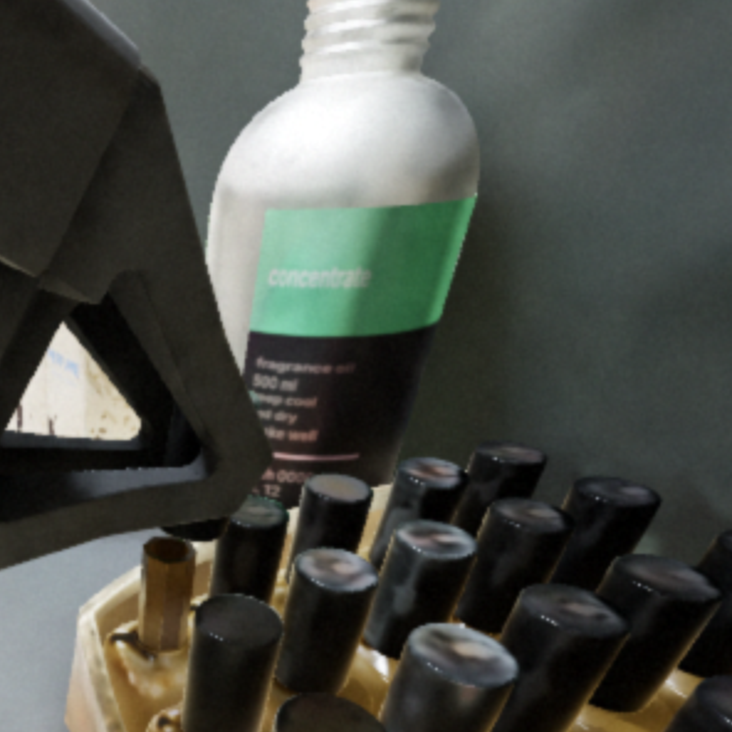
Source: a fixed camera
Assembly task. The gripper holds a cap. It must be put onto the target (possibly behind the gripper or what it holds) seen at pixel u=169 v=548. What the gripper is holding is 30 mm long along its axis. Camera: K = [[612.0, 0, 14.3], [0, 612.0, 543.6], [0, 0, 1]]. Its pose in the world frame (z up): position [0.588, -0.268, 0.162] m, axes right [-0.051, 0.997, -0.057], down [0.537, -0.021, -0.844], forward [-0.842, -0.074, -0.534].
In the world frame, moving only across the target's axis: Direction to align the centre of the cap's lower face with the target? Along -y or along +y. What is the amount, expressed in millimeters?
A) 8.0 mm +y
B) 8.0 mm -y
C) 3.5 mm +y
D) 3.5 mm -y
D
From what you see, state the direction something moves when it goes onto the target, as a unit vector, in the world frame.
[0.00, 0.00, -1.00]
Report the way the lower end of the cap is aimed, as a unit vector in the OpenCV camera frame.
[-0.05, 0.85, 0.53]
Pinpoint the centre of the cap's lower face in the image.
(188, 525)
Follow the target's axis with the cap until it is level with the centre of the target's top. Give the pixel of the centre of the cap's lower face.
(186, 550)
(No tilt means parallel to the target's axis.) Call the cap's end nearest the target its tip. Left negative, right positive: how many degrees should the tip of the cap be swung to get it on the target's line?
5°
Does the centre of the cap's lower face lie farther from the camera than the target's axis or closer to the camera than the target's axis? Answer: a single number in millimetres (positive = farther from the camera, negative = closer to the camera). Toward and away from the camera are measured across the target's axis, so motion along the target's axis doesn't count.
-0.2
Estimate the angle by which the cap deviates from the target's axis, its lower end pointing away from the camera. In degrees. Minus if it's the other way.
-2
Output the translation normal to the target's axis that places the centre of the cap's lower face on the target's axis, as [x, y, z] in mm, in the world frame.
[-1.0, -3.5, 0.0]
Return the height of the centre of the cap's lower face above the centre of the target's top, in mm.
6.6
